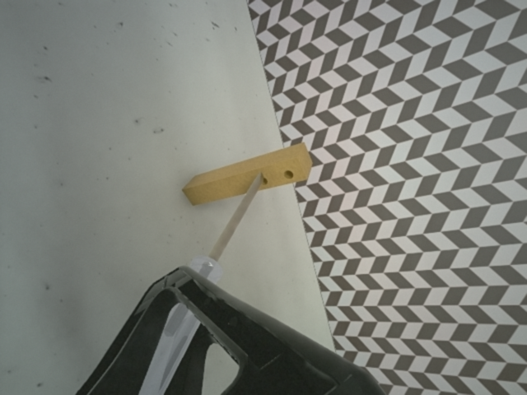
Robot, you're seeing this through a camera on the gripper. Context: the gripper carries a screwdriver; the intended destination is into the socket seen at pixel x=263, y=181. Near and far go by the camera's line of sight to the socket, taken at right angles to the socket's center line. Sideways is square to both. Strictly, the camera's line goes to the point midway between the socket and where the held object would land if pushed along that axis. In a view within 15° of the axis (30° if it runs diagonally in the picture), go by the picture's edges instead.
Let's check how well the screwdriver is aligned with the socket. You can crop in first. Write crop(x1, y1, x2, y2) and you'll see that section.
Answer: crop(200, 130, 300, 230)
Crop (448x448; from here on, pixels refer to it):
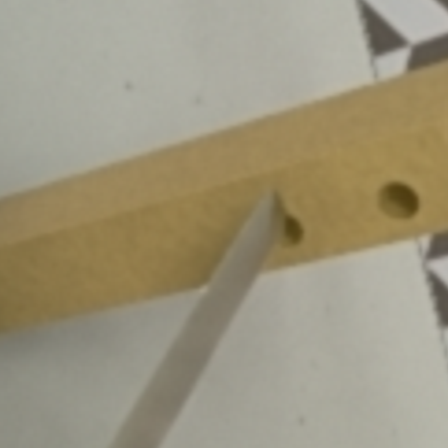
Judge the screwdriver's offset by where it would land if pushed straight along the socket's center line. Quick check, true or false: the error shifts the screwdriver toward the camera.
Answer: True
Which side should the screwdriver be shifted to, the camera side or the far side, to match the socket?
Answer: The far side, 6.1 mm.
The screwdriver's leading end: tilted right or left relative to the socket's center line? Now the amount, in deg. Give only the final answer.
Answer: Right, 0.1°
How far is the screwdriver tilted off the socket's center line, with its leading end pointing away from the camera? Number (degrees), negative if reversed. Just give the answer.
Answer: -0.2
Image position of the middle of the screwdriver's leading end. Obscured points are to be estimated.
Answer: x=279, y=201
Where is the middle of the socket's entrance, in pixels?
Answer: x=283, y=229
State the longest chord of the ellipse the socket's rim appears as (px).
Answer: 41 px
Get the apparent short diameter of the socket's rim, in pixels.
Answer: 32 px
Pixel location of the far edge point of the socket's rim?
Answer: x=275, y=243
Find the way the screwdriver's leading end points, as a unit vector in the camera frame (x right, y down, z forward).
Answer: [0.31, -0.59, 0.75]
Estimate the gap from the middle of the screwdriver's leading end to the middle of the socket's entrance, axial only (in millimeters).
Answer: 2.8 mm
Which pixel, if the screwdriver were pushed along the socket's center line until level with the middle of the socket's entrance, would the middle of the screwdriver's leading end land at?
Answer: x=286, y=190
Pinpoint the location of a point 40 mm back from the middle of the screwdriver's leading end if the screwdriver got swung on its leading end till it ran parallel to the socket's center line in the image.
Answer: x=169, y=389
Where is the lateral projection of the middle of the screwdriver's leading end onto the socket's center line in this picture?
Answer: x=277, y=240
